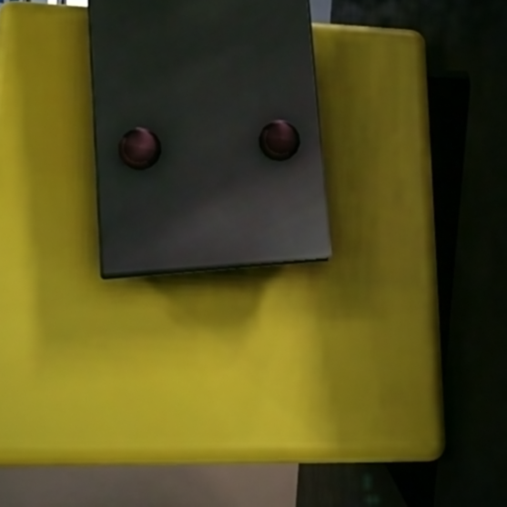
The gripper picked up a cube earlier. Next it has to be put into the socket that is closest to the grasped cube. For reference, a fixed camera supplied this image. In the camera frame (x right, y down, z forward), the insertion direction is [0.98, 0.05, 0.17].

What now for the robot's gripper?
Turn the cube 22° clockwise, as seen from its rear end. Then push it straight in.

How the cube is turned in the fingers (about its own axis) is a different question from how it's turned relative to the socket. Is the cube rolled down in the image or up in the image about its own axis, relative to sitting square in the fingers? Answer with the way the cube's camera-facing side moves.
up

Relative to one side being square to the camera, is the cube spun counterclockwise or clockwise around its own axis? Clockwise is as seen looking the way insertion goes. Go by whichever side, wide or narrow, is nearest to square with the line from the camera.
counterclockwise
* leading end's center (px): (384, 262)
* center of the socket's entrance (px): (387, 260)
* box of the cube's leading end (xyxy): [345, 26, 452, 462]
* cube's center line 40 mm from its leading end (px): (88, 254)
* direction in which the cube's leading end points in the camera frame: [0.99, 0.05, 0.16]

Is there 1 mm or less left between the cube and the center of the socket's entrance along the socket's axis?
yes
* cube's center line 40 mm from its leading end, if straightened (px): (88, 253)
